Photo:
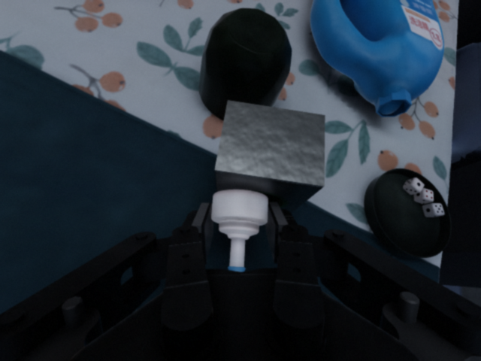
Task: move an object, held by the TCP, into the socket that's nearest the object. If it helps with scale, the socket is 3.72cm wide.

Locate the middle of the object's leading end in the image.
x=240, y=197
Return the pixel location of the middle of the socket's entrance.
x=256, y=200
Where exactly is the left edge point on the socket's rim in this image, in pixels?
x=228, y=197
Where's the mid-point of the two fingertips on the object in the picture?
x=239, y=220
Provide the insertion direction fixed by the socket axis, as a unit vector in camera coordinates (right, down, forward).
[0.13, -0.93, 0.35]
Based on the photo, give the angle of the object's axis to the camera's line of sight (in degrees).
73.9
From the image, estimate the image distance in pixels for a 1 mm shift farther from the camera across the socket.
0.4
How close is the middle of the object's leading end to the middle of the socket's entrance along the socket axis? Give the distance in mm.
2.0 mm
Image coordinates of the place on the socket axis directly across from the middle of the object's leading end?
x=255, y=203
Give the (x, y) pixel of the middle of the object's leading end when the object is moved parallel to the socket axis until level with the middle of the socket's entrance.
x=240, y=194
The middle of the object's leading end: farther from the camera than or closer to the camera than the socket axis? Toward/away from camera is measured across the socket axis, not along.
Closer
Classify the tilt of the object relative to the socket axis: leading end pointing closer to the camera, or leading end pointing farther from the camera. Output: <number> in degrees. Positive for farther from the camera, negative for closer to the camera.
-0.5
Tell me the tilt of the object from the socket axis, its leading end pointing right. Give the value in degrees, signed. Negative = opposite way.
-4.8
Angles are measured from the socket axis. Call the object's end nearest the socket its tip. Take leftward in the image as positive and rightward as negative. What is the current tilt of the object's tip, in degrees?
4.8°
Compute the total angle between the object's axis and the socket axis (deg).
4.8
